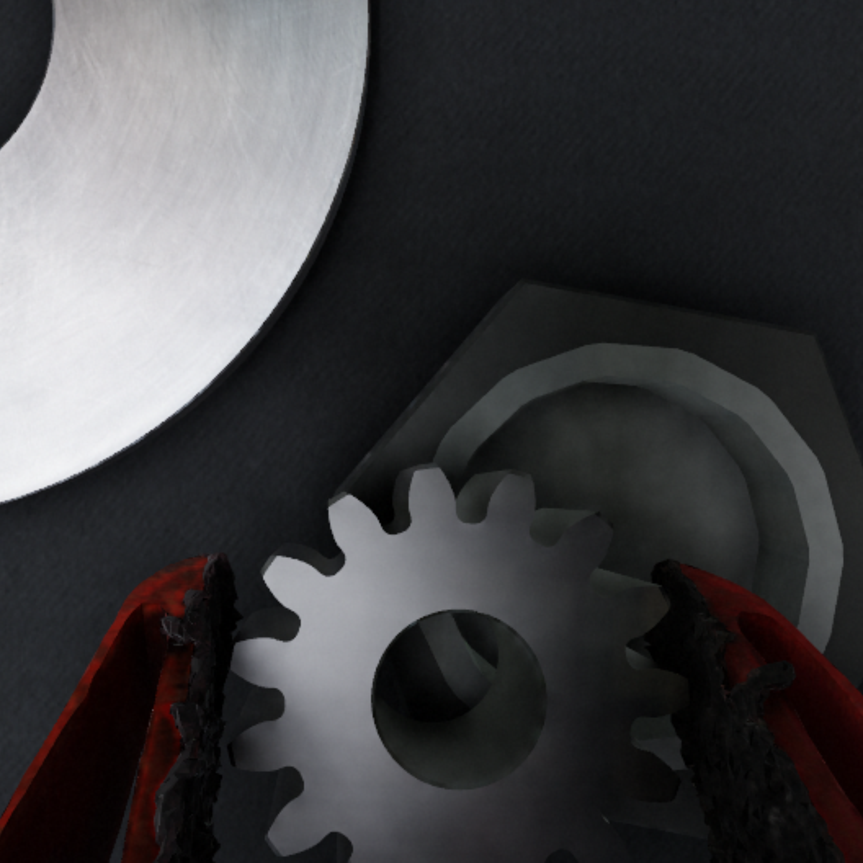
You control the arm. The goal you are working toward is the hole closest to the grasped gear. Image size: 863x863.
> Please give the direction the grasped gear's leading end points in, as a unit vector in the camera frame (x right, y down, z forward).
[-0.01, 0.10, 0.99]
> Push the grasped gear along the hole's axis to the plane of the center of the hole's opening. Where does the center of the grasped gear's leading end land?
(429, 646)
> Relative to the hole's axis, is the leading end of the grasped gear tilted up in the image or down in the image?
down
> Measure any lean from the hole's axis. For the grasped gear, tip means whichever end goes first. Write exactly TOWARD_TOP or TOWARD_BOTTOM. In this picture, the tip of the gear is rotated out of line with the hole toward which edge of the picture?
TOWARD_BOTTOM
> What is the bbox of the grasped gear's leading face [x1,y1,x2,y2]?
[249, 470, 612, 843]
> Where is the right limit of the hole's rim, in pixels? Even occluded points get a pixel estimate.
(809, 558)
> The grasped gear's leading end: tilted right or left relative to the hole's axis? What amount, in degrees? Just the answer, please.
2° left
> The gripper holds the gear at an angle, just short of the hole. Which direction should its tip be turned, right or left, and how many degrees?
Right, 2 degrees
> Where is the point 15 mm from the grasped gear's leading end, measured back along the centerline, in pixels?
(446, 677)
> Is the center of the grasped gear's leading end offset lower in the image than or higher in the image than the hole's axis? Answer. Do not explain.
lower
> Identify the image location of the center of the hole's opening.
(624, 558)
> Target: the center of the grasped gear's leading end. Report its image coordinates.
(431, 654)
